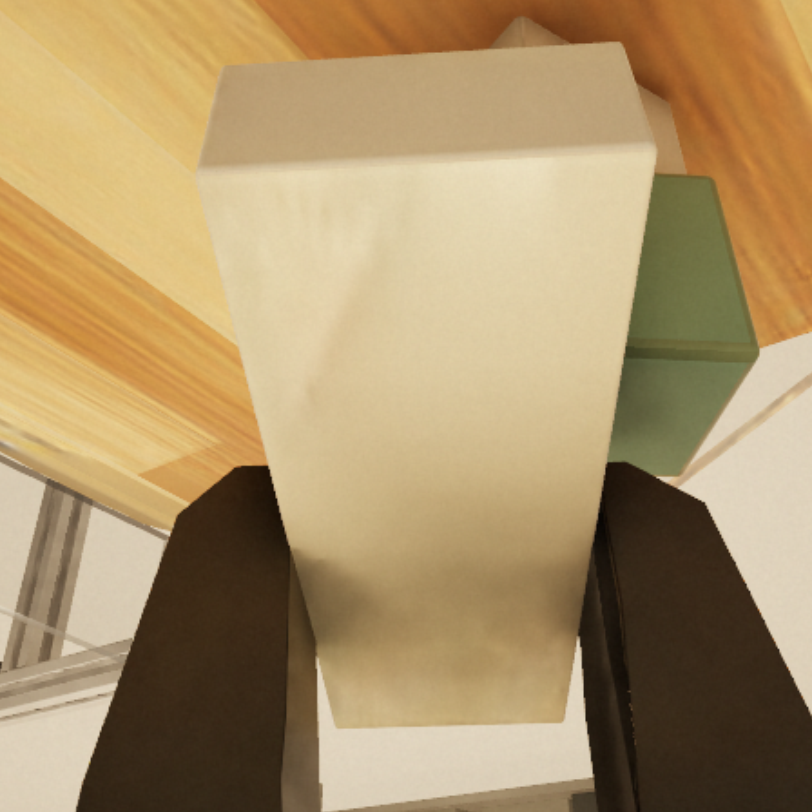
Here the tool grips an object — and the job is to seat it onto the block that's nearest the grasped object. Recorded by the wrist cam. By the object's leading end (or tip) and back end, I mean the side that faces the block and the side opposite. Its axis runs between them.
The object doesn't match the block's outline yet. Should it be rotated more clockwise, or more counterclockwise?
It should be rotated more clockwise.
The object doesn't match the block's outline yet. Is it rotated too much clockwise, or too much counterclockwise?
It's rotated too much counterclockwise.
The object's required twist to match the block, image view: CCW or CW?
CW
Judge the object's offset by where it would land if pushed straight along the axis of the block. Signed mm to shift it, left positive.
-19.1 mm
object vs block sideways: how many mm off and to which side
19.1 mm, left
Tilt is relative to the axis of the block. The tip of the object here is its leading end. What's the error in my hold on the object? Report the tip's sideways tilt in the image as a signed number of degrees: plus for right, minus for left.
-2°
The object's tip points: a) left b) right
a
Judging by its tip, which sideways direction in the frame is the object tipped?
Left
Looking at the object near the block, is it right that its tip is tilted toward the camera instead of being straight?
No
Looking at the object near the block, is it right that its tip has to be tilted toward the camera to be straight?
Yes
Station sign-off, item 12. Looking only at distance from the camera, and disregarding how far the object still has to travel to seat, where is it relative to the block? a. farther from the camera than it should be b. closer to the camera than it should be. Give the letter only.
b
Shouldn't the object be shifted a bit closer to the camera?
No
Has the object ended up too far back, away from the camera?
No
